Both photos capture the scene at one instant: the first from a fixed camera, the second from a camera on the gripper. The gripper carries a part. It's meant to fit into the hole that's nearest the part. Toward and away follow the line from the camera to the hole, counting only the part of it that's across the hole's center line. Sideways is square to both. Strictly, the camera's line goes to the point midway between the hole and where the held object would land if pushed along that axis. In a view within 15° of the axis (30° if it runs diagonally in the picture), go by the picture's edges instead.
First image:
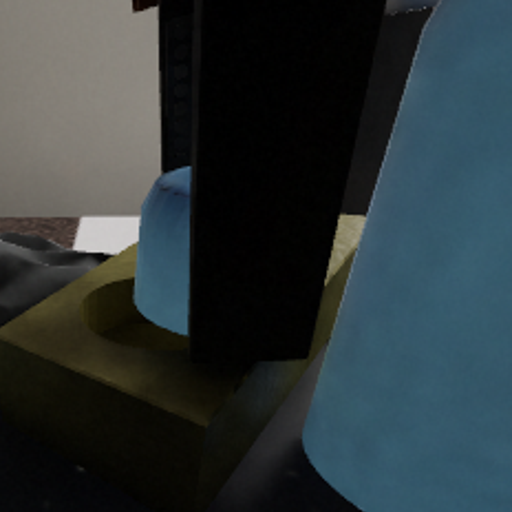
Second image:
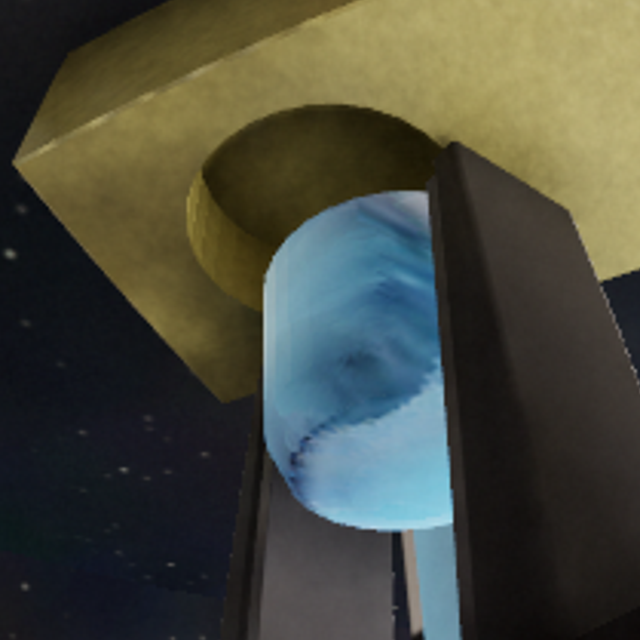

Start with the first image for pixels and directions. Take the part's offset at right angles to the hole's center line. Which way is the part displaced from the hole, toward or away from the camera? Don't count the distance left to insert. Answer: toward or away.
toward
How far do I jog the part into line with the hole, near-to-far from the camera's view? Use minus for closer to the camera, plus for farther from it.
+0.8 mm
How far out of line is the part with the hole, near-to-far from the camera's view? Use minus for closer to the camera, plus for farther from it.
-0.8 mm
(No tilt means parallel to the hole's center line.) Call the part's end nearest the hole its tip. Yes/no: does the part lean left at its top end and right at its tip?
no
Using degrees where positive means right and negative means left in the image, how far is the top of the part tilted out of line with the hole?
2°
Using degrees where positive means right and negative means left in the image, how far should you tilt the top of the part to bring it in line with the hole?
-2°
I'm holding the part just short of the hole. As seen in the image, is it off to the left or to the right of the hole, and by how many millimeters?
To the right, 13.7 mm
